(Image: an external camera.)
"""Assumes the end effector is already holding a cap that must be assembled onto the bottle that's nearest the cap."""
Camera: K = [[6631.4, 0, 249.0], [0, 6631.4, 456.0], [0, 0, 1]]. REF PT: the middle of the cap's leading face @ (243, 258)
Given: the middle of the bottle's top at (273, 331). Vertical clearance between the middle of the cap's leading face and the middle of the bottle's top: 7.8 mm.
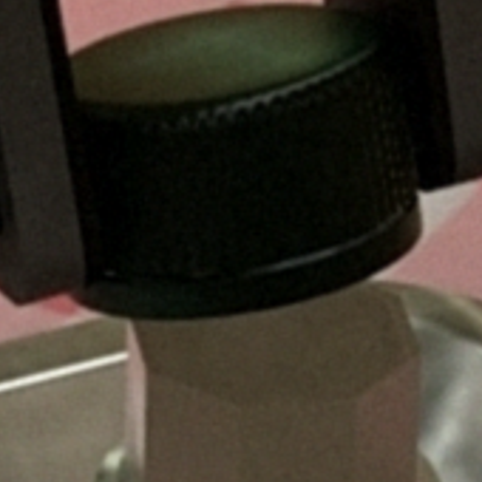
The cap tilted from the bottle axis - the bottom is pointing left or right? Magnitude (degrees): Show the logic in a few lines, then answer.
Bottom at (243, 258)
10 mm back along its center line: (223, 141)
If it were straight, that would be at (246, 149)
The difference has a component of 23.3 px left
At about 12.45 px/mm, that's 23.3 / 12.45 = 1.9 mm
Its upper end leans asin(1.9 / 10) = 11° that way, so its bottom points right
Answer: Right, 11 deg
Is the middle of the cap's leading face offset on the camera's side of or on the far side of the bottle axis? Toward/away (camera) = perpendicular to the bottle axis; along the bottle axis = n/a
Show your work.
Bottom at (243, 258), bottle at (273, 331)
Gap along the axis ≈ 7.8 mm
Pushed straight on, it lands at (241, 342)
Its miss has a component of 11.6 px towards the camera
Scale that way ≈ 6.05 px/mm
Offset = 11.6 / 6.05 = 1.9 mm
Answer: Camera's side
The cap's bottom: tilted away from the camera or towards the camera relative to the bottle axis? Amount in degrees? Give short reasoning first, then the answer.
If it were straight, the cap would be seen about 61° from end-on
It's seen about 72° from end-on
Its upper end leans 72 - 61 = 11° away from the camera, so its bottom points towards the camera
Answer: Towards, 11 deg
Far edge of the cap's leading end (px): (251, 202)
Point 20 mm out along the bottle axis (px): (279, 114)
